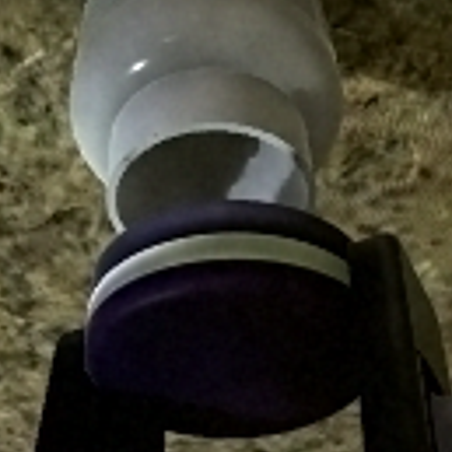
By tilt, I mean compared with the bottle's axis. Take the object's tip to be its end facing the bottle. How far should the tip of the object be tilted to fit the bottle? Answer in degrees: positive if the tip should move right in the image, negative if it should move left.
-2°
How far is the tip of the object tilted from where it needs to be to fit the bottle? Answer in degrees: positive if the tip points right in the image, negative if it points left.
+2°
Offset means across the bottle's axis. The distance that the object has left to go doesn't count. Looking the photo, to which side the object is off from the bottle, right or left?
Right
